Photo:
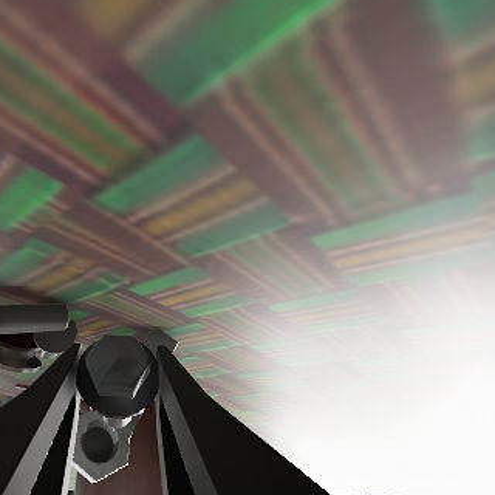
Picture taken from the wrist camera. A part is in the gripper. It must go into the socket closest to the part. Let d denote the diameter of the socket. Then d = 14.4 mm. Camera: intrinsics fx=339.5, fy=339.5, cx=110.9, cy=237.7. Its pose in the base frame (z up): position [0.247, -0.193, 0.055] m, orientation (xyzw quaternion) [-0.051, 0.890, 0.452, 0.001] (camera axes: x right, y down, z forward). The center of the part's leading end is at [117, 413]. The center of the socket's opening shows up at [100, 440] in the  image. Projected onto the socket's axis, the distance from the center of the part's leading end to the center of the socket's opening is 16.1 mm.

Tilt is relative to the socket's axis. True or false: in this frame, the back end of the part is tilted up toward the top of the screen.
True
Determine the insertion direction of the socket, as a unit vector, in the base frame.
[0.00, 1.00, 0.00]
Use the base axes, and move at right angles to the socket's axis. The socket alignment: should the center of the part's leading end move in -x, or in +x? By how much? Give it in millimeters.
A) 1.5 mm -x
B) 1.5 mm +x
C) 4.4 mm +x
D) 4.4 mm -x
C
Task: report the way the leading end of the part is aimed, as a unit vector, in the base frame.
[-0.10, 0.97, 0.23]
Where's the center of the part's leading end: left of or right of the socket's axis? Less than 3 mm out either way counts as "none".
Right
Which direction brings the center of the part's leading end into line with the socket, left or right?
Left
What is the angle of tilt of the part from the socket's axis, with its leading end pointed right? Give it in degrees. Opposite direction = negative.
5
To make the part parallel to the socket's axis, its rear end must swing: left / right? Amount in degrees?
Right, 5°
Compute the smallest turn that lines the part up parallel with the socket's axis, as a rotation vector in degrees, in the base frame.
[-14, 0, -6]
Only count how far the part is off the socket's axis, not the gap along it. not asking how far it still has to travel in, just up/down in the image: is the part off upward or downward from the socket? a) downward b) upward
b
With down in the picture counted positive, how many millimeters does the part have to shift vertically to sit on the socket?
6.6 mm
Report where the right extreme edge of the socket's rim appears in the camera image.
[119, 440]
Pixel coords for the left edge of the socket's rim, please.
[80, 440]
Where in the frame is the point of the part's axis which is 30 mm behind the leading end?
[117, 368]
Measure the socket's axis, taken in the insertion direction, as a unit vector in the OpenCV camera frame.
[-0.09, 0.59, 0.81]
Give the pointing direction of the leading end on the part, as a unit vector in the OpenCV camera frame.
[0.00, 0.76, 0.64]
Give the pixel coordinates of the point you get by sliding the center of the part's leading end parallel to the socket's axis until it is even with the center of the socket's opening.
[112, 420]
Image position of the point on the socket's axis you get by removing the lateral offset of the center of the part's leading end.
[103, 435]
